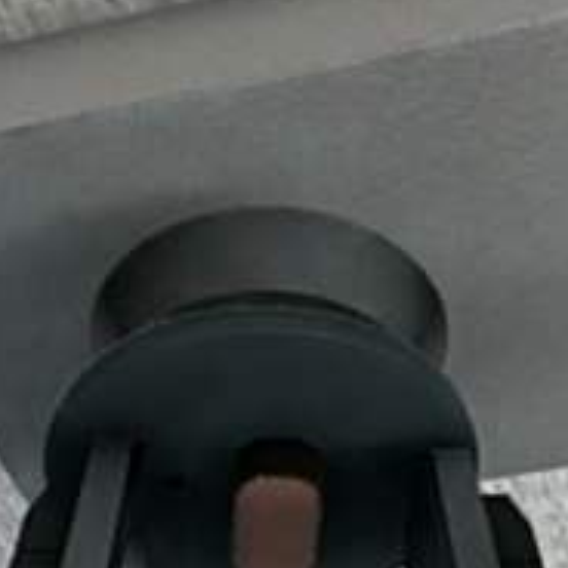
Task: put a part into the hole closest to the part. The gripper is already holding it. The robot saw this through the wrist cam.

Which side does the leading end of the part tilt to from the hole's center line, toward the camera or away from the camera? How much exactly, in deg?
Away, 1°
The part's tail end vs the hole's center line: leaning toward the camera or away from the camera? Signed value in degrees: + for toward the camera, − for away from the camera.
1
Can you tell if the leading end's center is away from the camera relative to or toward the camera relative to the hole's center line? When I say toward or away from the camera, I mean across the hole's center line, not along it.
Toward
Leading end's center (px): (265, 408)
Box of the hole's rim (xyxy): [91, 206, 448, 459]
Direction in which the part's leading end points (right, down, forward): [-0.03, -0.53, 0.85]
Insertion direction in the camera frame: [-0.01, -0.54, 0.84]
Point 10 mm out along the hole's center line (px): (267, 389)
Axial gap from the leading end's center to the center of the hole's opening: 24.0 mm
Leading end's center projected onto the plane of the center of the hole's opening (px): (270, 294)
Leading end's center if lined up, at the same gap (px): (264, 460)
